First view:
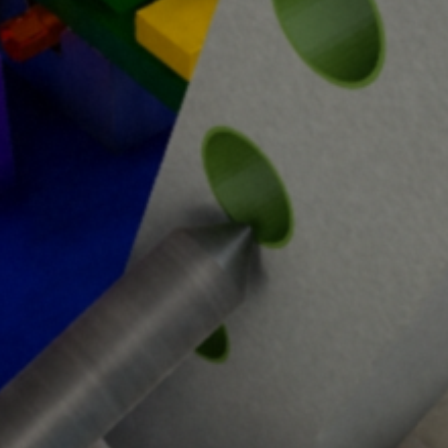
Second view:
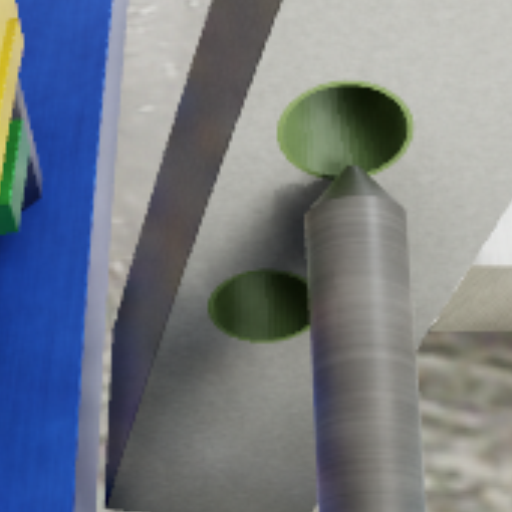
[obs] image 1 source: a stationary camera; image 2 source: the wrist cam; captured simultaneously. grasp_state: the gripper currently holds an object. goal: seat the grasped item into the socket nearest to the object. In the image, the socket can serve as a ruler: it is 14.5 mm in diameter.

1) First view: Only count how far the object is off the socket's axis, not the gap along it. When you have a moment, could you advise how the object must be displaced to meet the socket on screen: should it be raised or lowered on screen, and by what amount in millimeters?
Raised, 4.0 mm

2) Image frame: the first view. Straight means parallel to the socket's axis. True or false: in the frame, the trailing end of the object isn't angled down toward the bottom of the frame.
False

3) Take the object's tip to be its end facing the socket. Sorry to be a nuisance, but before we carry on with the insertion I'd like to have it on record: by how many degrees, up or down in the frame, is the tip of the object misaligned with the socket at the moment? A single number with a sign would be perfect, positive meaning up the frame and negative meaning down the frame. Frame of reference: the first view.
+11°

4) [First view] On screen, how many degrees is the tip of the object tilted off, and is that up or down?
11°, up

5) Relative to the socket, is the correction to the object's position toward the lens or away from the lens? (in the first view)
Toward the lens

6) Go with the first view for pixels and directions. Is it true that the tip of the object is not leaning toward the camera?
No
